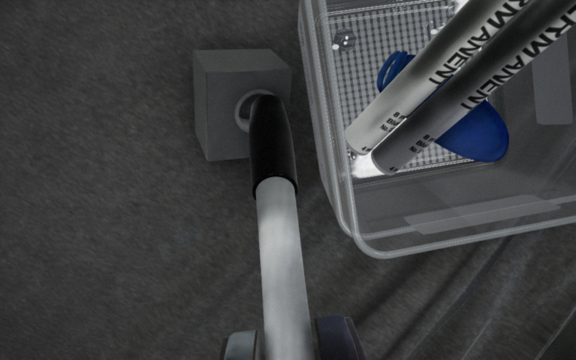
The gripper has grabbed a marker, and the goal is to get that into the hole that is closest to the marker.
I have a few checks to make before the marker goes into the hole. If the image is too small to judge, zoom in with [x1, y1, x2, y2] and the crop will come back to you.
[210, 50, 370, 210]
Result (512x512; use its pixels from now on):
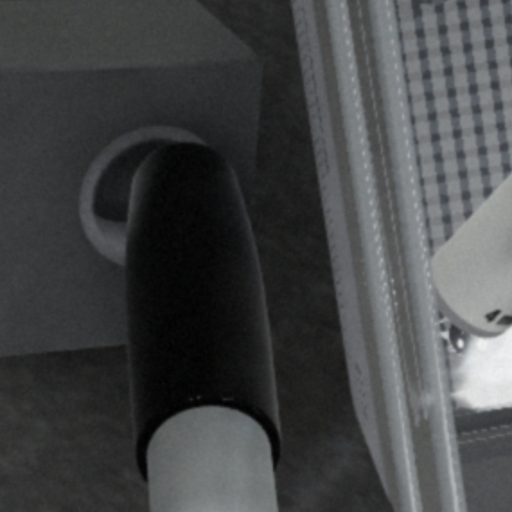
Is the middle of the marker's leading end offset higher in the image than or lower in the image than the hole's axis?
higher
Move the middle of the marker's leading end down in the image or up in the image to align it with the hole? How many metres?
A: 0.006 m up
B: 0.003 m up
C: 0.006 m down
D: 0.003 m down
D
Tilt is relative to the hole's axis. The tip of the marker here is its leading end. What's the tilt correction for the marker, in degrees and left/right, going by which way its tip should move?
14° left
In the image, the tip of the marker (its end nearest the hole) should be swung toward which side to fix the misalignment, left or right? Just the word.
left
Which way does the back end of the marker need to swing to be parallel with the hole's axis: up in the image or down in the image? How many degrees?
up, 7°
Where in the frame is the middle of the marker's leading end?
[184, 184]
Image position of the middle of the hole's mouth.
[153, 199]
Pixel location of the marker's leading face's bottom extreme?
[185, 230]
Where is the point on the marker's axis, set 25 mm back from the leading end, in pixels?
[194, 298]
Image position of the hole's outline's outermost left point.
[92, 207]
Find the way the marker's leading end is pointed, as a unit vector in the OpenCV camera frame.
[-0.08, -0.62, 0.78]
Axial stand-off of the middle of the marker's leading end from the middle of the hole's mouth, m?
0.003 m
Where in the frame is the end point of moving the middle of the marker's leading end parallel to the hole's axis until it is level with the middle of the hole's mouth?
[176, 175]
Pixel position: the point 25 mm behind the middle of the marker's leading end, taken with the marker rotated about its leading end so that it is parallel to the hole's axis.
[251, 267]
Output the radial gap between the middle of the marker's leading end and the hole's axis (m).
0.004 m
